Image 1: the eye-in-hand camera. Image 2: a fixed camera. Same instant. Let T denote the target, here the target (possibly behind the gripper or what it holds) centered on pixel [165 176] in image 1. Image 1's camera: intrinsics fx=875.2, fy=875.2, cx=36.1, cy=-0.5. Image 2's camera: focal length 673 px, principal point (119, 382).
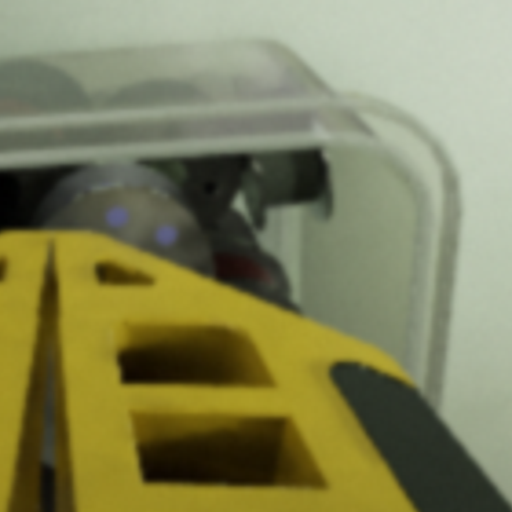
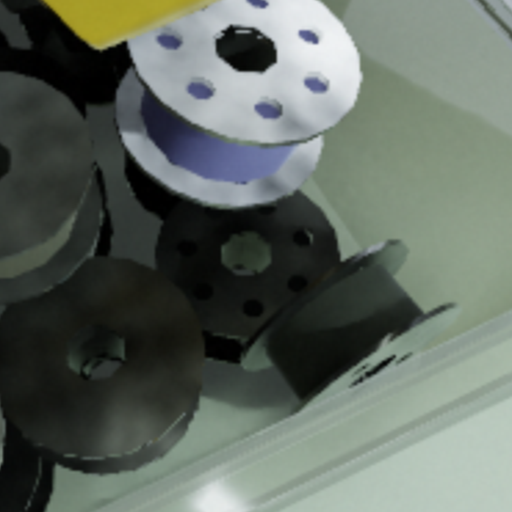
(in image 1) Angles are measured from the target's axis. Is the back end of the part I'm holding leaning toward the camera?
Yes.
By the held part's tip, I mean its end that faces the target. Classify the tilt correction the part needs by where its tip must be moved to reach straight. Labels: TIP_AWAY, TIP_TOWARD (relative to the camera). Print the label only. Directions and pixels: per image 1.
TIP_TOWARD
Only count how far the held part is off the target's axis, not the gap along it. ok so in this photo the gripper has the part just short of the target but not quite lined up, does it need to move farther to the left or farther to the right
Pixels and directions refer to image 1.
farther to the right
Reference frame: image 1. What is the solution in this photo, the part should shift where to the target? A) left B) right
B
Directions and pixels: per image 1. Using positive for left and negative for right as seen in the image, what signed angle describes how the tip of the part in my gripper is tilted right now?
3°
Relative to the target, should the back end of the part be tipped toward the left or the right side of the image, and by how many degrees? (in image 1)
Toward the left side, 3 degrees
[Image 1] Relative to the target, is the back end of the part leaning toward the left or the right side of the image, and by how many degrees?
Toward the right side, 3 degrees
